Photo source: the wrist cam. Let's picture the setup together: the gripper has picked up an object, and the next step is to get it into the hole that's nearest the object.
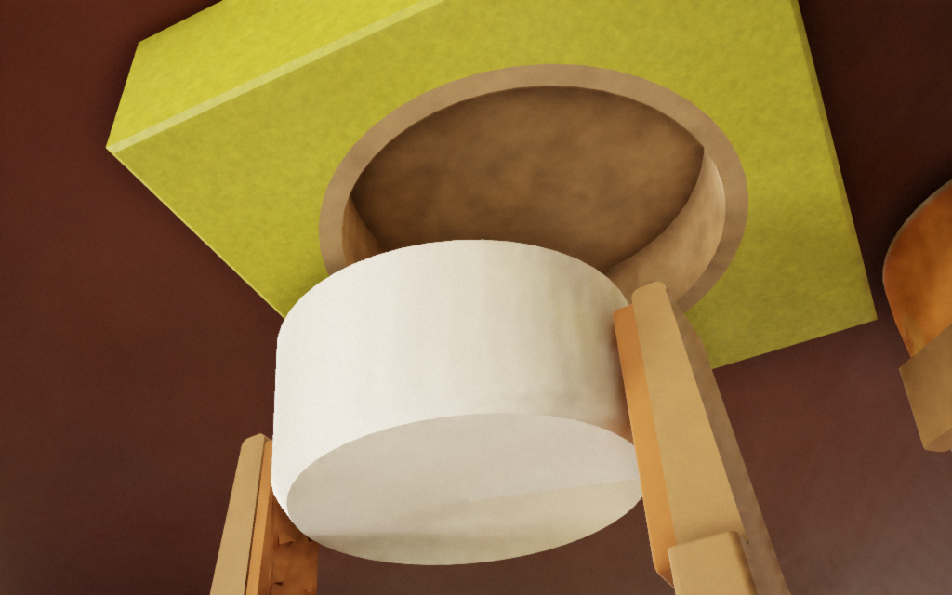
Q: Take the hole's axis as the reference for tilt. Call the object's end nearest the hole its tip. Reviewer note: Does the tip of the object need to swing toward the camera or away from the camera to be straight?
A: The tip needs to swing 5° away from the camera.

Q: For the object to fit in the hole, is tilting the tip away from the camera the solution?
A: Yes

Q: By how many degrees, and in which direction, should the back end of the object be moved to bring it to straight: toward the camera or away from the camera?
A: 5°, toward the camera

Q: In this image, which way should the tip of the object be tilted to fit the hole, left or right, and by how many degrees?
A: Right, 2 degrees

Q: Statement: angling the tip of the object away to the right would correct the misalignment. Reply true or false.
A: true

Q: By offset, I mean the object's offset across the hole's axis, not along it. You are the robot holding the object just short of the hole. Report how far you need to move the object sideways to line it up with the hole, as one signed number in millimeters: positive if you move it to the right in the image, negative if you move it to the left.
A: +12.1 mm

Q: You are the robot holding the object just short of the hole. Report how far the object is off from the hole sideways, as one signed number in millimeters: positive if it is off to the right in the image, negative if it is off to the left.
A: -12.1 mm

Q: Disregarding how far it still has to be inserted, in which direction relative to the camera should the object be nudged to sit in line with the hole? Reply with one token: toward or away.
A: toward
